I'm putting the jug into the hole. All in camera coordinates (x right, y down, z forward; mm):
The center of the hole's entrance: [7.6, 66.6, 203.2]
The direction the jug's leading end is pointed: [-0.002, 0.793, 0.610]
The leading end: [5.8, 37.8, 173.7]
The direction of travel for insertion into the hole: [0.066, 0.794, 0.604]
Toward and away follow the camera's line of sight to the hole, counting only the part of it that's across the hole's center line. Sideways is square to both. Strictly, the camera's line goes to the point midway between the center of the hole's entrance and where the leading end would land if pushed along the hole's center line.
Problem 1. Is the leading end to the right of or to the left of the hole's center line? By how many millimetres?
0.8 mm right
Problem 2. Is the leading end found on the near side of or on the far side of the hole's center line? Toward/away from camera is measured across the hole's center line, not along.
Near side
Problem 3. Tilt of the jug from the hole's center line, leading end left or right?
Left
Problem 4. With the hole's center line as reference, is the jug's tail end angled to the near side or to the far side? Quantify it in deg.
0 deg
